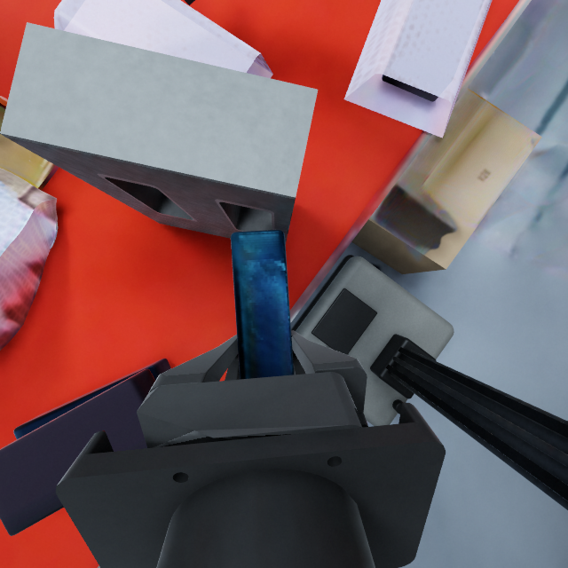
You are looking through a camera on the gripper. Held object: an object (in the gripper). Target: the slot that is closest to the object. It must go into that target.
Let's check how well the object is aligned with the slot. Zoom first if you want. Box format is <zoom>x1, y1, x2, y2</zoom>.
<zoom>100, 160, 350, 410</zoom>
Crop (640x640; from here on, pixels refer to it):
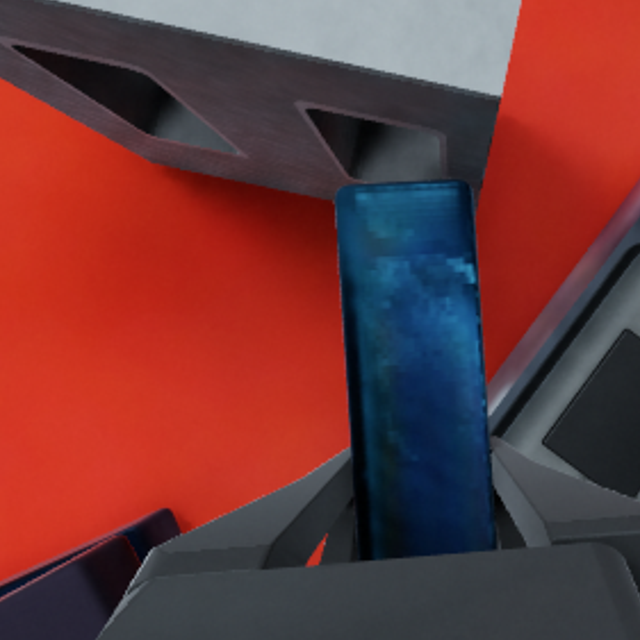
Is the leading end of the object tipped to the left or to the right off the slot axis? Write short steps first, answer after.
Leading end at [409, 206]
50 mm back along its center line: [420, 373]
If it were straight, that would be at [374, 371]
The difference has a component of 45.3 px to the right
At about 3.4 px/mm, that's 45.3 / 3.4 = 13.3 mm
Its back end leans asin(13.3 / 50) = 15° that way, so its leading end points to the left
Final answer: Left
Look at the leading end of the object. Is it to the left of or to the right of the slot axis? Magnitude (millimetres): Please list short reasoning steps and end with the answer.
Leading end at [409, 206], slot at [386, 160]
Gap along the axis ≈ 14.2 mm
Pushed straight in, it lands at [419, 159]
Its miss has a component of 32.3 px to the right
Scale that way ≈ 3.33 px/mm
Offset = 32.3 / 3.33 = 9.7 mm
Final answer: 9.7 mm right
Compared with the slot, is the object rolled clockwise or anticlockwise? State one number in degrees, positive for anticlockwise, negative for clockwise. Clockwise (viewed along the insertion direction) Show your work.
Across its leading end, its midline runs from [354, 209] to [463, 203]
Matched to the slot, that would run from [355, 209] to [463, 202]
So it's rolled about 1° clockwise
Final answer: -1
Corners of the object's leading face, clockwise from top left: [334, 182], [469, 174], [459, 222], [368, 227]
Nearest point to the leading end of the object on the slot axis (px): [376, 204]
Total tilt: 16°
